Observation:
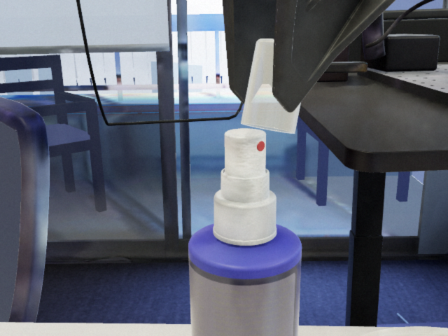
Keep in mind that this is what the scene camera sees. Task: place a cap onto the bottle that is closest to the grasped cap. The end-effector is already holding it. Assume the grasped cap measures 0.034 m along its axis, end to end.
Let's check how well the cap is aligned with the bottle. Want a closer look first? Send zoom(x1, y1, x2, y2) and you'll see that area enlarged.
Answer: zoom(200, 20, 370, 190)
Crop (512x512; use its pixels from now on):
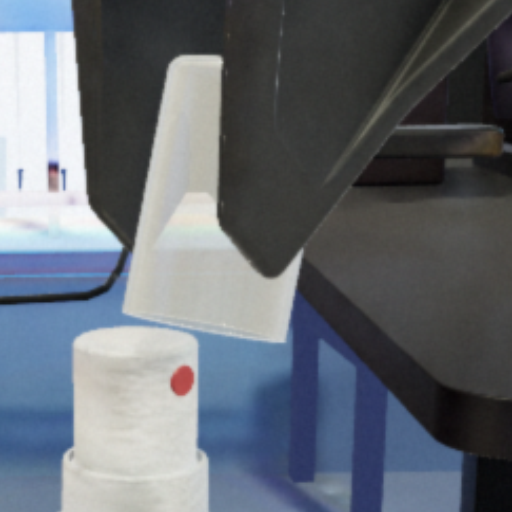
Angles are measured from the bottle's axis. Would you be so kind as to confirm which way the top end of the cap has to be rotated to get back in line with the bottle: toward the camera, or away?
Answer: Toward
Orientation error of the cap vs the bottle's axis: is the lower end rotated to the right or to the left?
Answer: Left
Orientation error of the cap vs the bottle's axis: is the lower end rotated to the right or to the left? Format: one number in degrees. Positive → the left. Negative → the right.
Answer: 10
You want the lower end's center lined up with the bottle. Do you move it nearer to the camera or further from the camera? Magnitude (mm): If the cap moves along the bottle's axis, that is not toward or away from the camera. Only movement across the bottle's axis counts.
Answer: 5.7 mm further
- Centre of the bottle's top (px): (135, 338)
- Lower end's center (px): (203, 327)
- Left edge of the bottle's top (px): (72, 338)
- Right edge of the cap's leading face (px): (285, 342)
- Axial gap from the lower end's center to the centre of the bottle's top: 2.7 mm
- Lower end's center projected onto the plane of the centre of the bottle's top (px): (202, 347)
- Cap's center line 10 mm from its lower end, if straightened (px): (203, 252)
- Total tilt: 14 deg
